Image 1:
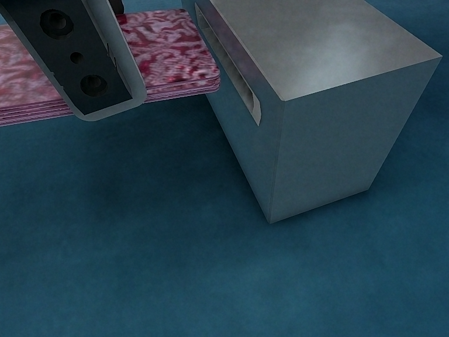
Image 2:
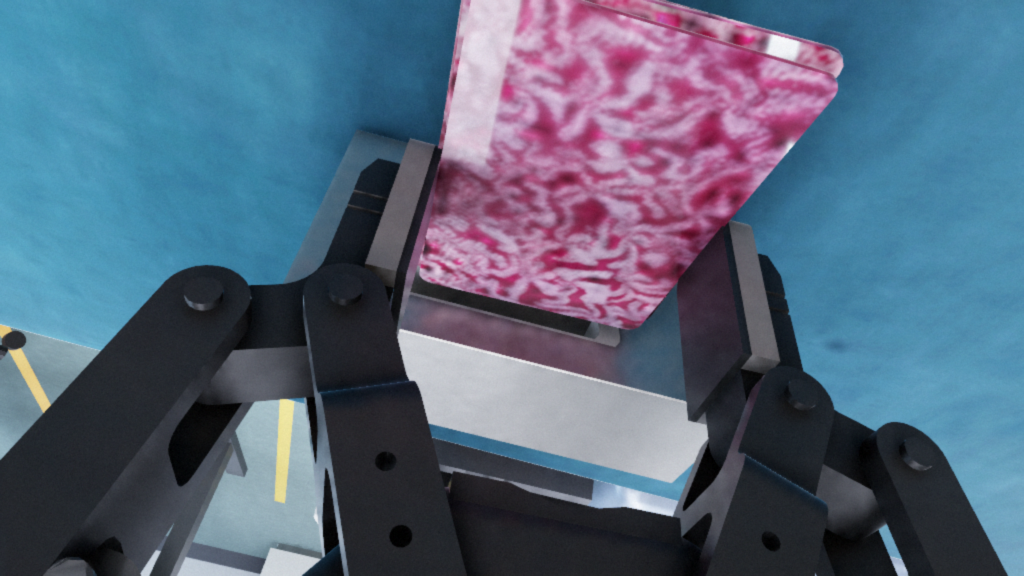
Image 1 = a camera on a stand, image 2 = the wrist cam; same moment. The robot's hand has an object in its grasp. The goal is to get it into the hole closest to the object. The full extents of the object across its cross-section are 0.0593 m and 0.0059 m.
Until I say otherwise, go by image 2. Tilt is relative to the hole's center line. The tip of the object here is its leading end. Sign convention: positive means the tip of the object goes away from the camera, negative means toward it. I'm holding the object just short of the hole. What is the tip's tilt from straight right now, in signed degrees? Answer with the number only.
6.0
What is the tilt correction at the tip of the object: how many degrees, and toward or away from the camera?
6.0° toward the camera
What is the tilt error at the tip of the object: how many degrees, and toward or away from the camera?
6.0° away from the camera
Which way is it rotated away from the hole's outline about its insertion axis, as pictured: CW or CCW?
CCW
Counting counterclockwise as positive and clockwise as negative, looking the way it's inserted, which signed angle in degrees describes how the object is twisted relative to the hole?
2.4°
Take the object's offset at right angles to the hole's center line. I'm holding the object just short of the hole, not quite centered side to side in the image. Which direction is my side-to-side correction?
Leftward.
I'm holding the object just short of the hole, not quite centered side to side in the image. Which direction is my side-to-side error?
Rightward.
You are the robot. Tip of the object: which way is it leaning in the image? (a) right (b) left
b
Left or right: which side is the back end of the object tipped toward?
Right
